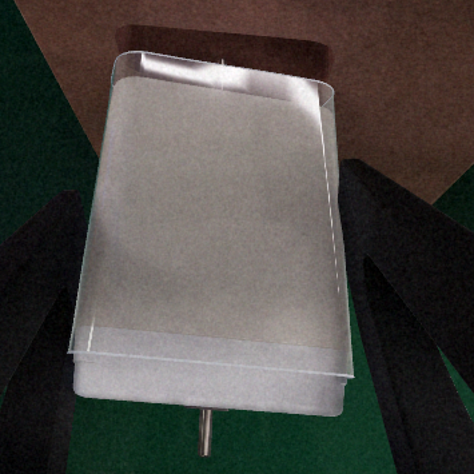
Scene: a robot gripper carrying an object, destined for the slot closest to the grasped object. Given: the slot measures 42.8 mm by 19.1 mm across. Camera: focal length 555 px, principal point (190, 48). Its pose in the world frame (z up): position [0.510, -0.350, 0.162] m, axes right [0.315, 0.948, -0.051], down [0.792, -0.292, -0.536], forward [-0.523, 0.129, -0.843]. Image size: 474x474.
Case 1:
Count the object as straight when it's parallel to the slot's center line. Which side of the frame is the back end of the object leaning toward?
Right
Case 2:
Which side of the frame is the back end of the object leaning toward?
Right
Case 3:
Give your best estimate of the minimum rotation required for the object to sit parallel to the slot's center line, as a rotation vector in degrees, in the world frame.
[0, -1, -4]
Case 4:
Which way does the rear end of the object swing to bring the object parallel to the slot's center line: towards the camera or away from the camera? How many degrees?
0°
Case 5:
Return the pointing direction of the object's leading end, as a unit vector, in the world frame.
[-0.92, 0.38, 0.01]
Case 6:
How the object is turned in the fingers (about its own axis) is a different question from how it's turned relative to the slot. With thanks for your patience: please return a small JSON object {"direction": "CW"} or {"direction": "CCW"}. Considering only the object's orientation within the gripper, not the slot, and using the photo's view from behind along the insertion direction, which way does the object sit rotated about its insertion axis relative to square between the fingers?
{"direction": "CW"}
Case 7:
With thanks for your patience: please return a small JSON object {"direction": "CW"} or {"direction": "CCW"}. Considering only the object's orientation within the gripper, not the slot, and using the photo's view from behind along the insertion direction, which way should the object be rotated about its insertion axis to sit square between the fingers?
{"direction": "CCW"}
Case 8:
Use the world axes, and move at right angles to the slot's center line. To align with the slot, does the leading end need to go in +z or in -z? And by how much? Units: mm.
-z, 0.1 mm
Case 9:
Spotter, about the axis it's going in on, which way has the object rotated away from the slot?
Clockwise
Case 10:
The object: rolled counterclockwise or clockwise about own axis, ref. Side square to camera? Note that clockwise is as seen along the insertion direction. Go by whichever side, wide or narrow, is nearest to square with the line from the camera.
clockwise
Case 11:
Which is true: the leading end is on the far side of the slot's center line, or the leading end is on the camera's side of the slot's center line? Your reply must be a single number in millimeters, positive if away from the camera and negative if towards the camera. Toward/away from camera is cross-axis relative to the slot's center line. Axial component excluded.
-0.1
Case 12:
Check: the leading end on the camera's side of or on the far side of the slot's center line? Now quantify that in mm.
camera's side, 0.1 mm
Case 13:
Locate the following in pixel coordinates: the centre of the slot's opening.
(222, 58)
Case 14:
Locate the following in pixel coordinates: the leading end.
(222, 60)
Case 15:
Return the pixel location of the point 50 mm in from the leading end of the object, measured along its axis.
(209, 344)
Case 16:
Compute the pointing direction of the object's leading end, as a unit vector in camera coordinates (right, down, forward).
[0.07, -0.85, 0.52]
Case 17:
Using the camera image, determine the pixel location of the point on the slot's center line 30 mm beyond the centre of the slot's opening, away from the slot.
(201, 207)
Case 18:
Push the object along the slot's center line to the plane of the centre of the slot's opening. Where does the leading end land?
(222, 58)
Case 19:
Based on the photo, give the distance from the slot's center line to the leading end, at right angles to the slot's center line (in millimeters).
0.2 mm
